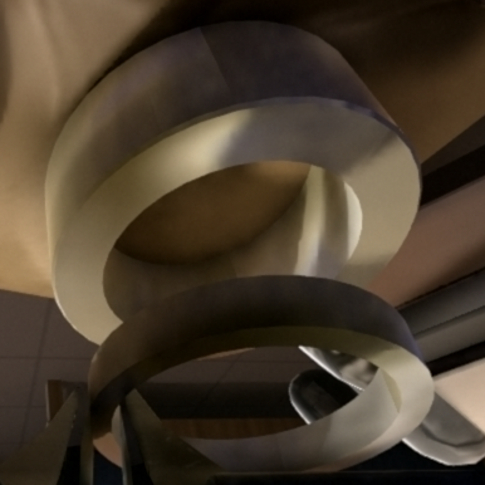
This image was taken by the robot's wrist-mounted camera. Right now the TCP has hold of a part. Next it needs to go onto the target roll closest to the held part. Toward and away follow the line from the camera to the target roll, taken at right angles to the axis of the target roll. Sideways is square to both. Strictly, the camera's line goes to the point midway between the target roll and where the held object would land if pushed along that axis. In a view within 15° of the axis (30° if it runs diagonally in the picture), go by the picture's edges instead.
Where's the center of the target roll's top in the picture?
(227, 269)
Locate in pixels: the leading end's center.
(238, 382)
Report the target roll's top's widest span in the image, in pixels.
389 px
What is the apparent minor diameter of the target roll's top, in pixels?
235 px
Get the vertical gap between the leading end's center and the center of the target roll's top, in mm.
31.8 mm
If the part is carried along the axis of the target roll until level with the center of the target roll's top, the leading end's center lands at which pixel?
(212, 299)
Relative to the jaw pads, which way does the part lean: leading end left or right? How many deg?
right, 2.0°
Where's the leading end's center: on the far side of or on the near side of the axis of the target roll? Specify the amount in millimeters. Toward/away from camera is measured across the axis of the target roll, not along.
far side, 12.9 mm
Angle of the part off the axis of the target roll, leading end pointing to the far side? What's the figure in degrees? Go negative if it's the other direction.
6.4
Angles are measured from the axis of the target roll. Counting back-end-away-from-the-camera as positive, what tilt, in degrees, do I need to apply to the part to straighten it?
6.4 degrees
